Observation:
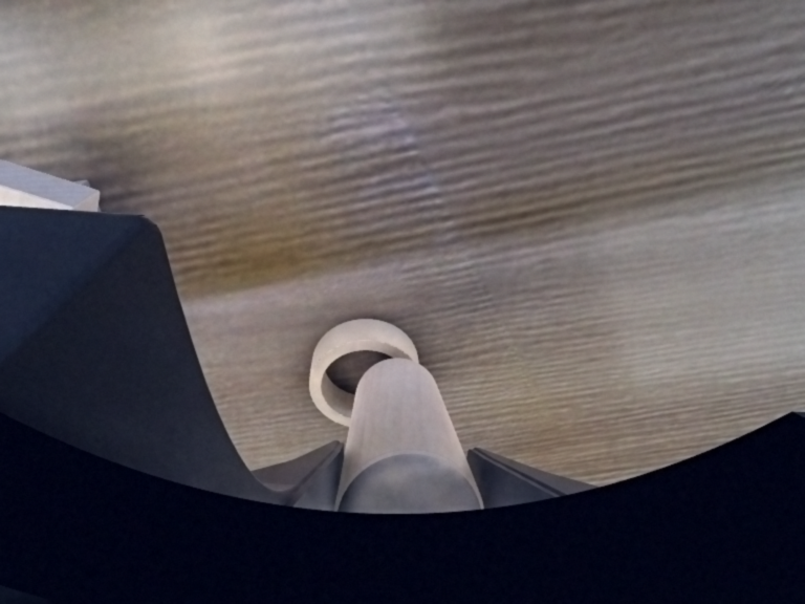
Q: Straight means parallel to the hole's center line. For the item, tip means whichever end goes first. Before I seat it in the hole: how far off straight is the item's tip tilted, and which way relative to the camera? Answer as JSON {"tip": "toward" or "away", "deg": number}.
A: {"tip": "away", "deg": 24}

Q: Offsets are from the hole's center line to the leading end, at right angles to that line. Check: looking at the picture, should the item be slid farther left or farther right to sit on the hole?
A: Farther left

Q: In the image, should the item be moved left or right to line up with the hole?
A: Left

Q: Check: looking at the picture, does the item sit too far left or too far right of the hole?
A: Too far right
